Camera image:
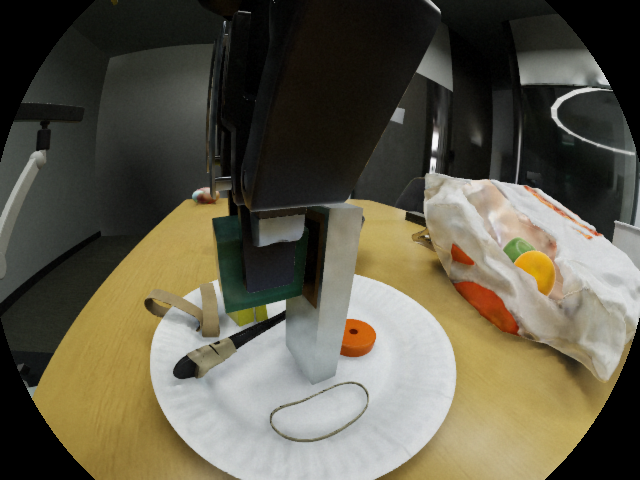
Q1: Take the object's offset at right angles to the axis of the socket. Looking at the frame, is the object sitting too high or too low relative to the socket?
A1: Too high
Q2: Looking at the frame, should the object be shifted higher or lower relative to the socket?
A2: Lower
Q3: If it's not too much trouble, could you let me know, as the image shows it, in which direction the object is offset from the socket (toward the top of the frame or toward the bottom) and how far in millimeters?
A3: Toward the top of the frame, 1.4 mm
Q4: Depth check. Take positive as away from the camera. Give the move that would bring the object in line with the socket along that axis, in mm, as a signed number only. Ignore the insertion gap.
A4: -3.1
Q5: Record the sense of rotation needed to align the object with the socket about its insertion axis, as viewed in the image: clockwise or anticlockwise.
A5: anticlockwise
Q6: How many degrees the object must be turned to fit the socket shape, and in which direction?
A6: 10° counterclockwise
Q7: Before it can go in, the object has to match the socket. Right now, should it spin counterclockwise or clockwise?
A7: counterclockwise
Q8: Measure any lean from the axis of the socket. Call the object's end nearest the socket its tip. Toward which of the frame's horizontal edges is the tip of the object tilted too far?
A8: Toward the top edge
